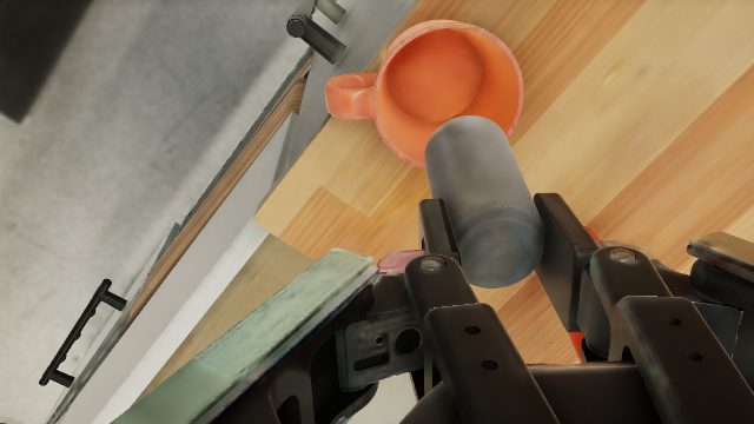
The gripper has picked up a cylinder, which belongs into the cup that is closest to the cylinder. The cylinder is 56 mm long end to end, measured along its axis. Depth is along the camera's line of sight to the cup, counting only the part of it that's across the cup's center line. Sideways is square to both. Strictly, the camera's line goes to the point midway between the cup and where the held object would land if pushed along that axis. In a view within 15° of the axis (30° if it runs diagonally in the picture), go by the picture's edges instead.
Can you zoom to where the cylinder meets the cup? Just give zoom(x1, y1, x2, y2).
zoom(330, 0, 740, 410)
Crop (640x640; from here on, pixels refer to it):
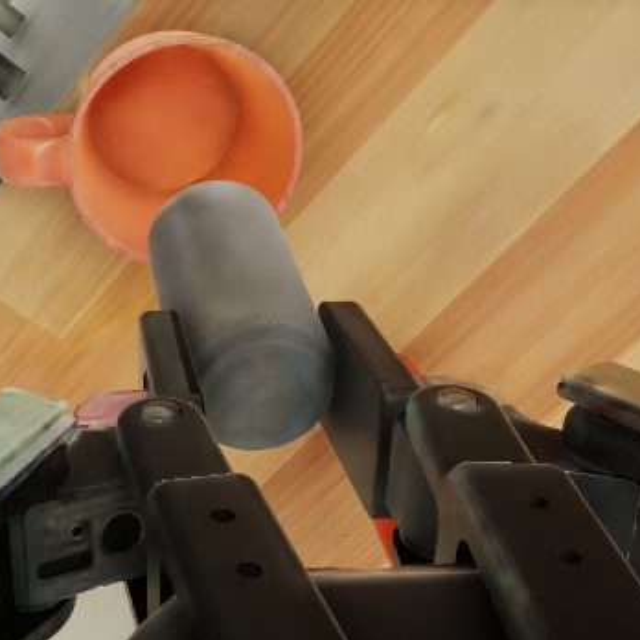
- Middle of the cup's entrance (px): (184, 158)
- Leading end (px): (212, 238)
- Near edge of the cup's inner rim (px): (133, 59)
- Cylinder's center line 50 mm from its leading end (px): (256, 381)
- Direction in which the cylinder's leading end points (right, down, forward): [-0.03, -0.57, 0.82]
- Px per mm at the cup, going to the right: 4.2
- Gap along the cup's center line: 35.0 mm
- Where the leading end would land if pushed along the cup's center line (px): (186, 187)
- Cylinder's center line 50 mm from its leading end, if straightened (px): (266, 346)
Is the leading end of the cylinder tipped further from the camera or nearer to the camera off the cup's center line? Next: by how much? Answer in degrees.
Nearer, 6°
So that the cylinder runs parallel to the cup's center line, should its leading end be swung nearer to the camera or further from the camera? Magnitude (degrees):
Further, 6°
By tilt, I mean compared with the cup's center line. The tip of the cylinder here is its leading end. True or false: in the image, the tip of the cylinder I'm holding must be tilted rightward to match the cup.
False
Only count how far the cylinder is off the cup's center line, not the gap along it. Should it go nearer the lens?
Yes
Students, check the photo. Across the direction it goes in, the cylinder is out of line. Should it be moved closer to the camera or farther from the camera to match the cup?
Closer
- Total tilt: 8°
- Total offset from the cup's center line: 7.4 mm
